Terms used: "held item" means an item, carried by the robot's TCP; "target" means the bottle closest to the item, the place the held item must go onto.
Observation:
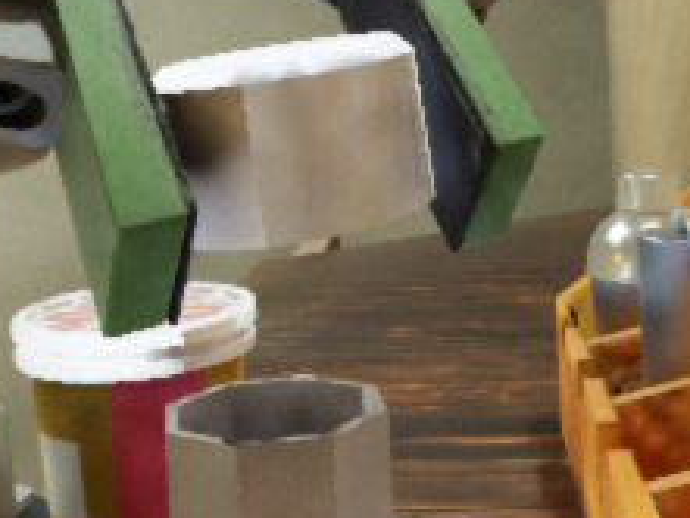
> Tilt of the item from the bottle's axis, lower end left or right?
Right
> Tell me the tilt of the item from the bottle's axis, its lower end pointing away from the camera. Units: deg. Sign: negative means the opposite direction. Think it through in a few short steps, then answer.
If it were straight, the item would be seen about 82° from end-on
It's seen about 79° from end-on
Its tail end leans 82 - 79 = 3° toward the camera, so its lower end points away from the camera
Final answer: 3
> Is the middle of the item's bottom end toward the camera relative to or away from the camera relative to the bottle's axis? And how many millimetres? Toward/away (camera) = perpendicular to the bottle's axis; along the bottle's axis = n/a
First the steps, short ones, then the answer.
Lower end at [303, 213], bottle at [276, 406]
Gap along the axis ≈ 22.1 mm
Pushed straight on, it lands at [311, 390]
Its miss has a component of 12.8 px away from the camera
Scale that way ≈ 2.4 px/mm
Offset = 12.8 / 2.4 = 5.3 mm
Final answer: Away, 5.3 mm
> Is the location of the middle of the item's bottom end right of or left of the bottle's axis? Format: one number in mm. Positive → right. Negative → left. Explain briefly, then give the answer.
Lower end at [303, 213], bottle at [276, 406]
Gap along the axis ≈ 22.1 mm
Pushed straight on, it lands at [311, 390]
Its miss has a component of 36.6 px right
Scale that way ≈ 8.25 px/mm
Offset = 36.6 / 8.25 = 4.4 mm
Final answer: 4.4
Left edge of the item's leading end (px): [170, 236]
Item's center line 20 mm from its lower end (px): [278, 54]
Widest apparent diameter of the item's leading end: 266 px
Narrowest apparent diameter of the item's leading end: 53 px
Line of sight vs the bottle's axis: 73°
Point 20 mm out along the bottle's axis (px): [268, 239]
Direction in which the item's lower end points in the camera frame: [0.15, 0.99, 0.08]
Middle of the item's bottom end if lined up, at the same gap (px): [267, 222]
